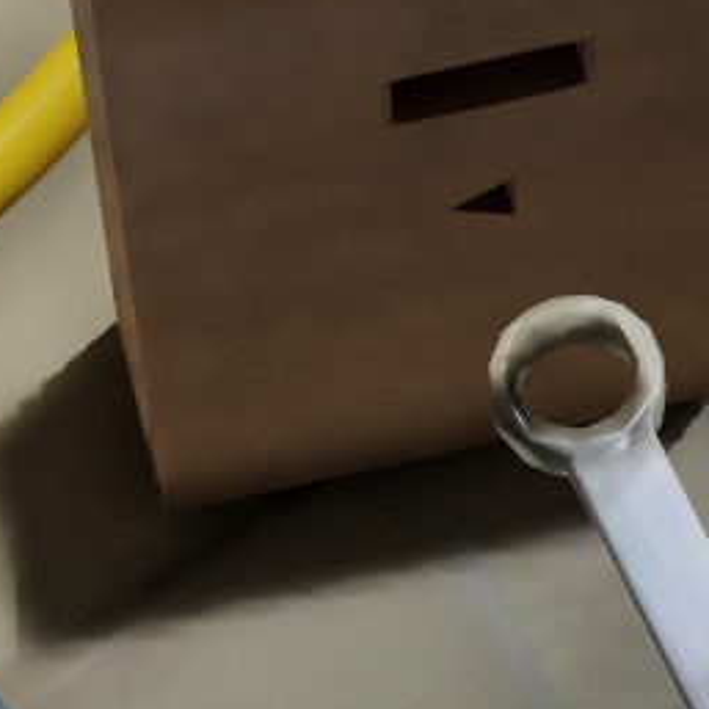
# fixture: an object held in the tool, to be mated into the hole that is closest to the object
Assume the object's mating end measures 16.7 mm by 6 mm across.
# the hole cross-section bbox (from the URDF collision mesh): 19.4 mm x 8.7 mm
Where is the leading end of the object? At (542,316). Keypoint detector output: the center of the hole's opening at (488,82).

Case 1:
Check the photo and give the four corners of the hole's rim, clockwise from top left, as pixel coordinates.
(389,81), (586,39), (586,84), (392,126)
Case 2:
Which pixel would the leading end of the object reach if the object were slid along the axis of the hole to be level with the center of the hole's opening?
(478,85)
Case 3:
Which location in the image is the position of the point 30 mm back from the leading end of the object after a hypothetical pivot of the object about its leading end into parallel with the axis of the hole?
(620,593)
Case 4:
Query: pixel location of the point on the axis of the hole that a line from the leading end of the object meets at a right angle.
(553,313)
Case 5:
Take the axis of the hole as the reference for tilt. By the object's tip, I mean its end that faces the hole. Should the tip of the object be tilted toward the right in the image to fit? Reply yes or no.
yes
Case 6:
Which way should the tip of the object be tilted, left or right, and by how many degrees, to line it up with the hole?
Right, 10 degrees
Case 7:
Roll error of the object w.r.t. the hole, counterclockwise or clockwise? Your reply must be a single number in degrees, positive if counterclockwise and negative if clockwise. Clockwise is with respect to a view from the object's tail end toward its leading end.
4
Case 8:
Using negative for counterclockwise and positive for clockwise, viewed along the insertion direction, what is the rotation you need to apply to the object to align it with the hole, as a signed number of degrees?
+4°
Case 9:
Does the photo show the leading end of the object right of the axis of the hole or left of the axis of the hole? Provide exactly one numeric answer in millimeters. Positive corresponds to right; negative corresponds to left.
-1.0
